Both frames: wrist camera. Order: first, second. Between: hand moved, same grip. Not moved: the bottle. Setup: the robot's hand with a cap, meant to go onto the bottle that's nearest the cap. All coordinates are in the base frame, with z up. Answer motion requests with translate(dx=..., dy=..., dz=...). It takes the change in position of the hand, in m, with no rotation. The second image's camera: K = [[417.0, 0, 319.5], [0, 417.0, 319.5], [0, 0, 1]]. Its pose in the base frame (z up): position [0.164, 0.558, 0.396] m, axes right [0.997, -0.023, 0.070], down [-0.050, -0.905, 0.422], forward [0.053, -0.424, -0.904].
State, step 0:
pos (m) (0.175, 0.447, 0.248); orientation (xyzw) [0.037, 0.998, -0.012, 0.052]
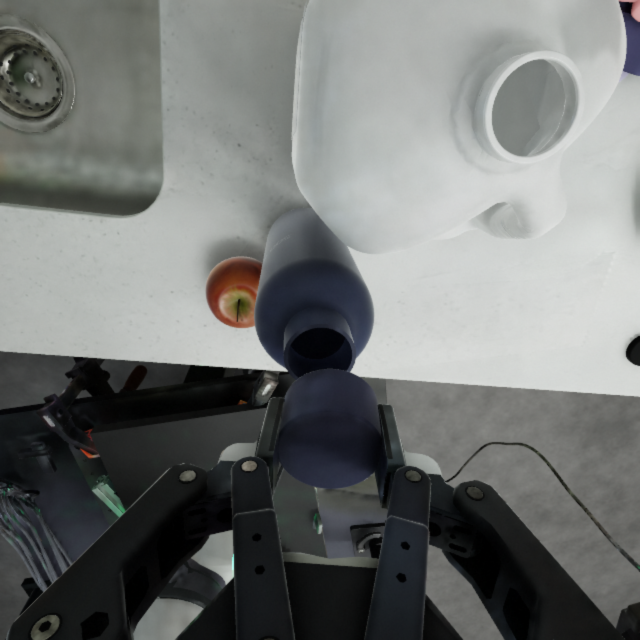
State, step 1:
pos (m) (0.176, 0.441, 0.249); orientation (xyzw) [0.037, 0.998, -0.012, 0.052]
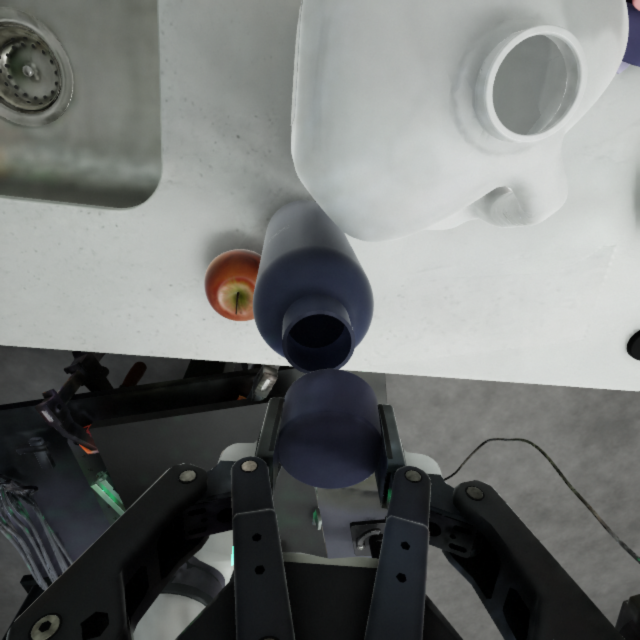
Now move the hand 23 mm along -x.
translate(dx=-0.023, dy=0.000, dz=0.000)
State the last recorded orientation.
[0.037, 0.998, -0.012, 0.052]
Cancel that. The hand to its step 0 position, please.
translate(dx=-0.001, dy=0.006, dz=-0.001)
